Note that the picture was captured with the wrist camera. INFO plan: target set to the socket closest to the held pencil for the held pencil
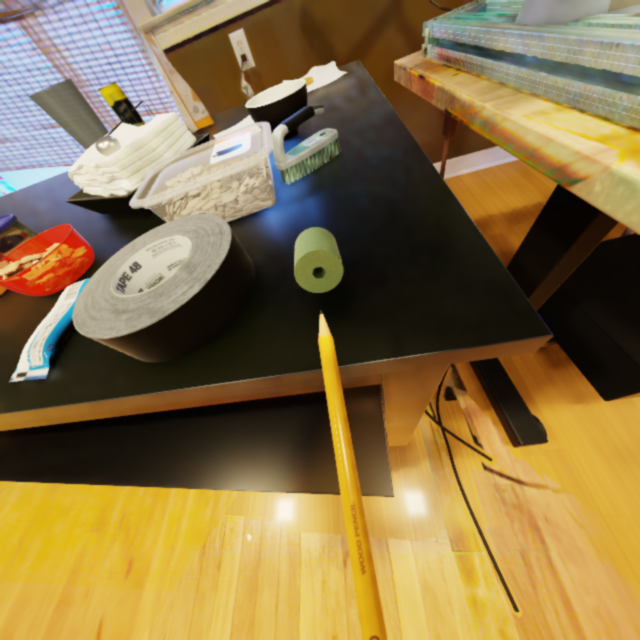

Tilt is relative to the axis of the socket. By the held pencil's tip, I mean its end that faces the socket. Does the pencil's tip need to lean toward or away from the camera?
It needs to lean away from the camera.
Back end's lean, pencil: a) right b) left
a
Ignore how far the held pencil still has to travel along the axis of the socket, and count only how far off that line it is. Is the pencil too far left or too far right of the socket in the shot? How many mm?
Left, 2 mm
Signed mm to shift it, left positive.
-2 mm
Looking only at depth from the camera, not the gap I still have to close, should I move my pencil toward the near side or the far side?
Toward the far side.
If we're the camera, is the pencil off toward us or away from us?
toward us
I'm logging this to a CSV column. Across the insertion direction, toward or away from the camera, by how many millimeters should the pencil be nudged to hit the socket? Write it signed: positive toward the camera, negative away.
-4
